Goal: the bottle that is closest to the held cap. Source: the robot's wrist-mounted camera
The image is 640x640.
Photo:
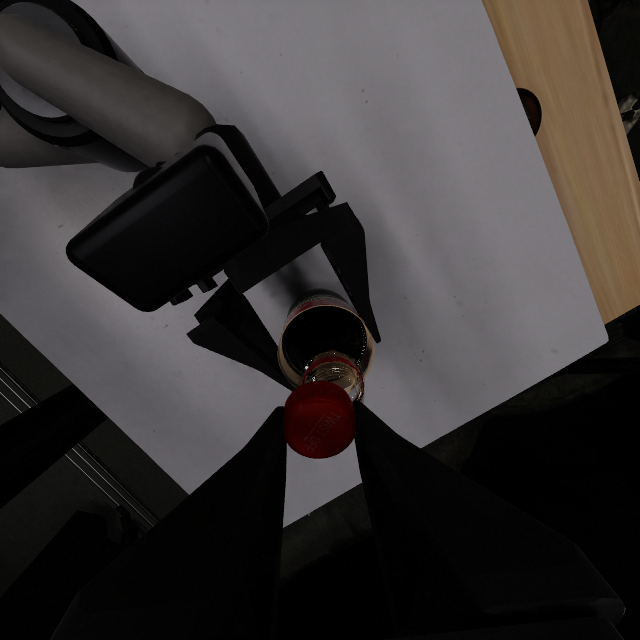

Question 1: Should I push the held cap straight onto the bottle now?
Not yet. Swing the held cap's tail end 2 degrees toward the viewer, pivoting on its leading end. Shift the held cap 7.6 mm to the right and 2.2 mm toward the viewer. Then push it straight on.

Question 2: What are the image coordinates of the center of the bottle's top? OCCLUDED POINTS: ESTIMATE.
[335, 402]

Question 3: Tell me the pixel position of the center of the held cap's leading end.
[318, 410]

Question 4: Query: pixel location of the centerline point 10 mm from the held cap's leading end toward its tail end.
[320, 426]

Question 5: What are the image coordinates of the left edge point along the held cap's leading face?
[284, 415]

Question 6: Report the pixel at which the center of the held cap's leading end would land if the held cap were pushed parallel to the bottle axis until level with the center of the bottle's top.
[318, 409]

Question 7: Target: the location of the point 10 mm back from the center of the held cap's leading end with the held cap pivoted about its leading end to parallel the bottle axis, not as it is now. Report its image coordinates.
[319, 425]
